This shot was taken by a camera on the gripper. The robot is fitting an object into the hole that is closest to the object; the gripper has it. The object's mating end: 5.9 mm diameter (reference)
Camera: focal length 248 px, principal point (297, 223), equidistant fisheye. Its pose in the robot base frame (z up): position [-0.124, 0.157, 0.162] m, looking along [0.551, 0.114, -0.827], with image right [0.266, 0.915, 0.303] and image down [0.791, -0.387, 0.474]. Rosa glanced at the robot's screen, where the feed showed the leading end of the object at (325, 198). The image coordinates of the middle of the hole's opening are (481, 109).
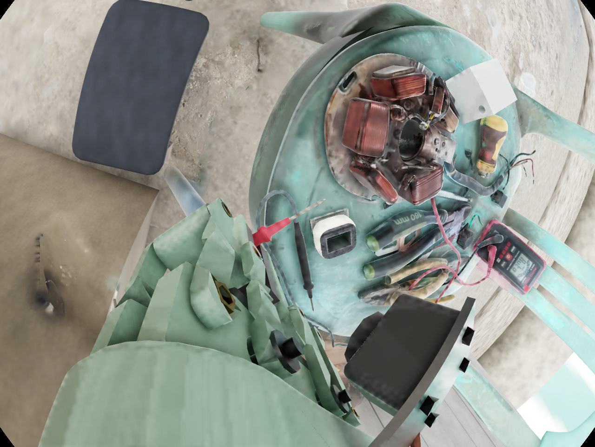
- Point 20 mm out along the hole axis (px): (469, 116)
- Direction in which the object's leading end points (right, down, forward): [0.86, -0.51, 0.00]
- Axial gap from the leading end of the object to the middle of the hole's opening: 0.1527 m
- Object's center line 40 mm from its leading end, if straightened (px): (266, 234)
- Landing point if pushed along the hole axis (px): (481, 108)
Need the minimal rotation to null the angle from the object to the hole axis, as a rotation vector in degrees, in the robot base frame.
[-1, 0, 0]
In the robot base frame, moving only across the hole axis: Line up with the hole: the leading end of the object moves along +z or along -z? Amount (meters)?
+z, 0.0006 m
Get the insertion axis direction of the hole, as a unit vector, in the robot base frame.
[-0.16, 0.99, 0.00]
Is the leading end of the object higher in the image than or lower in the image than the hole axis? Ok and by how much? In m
Higher, 0.0011 m
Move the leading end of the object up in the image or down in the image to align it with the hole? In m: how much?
Down, 0.0011 m
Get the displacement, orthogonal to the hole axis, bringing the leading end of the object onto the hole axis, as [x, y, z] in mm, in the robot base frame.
[1.0, 0.2, 0.6]
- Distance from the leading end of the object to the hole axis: 0.0011 m
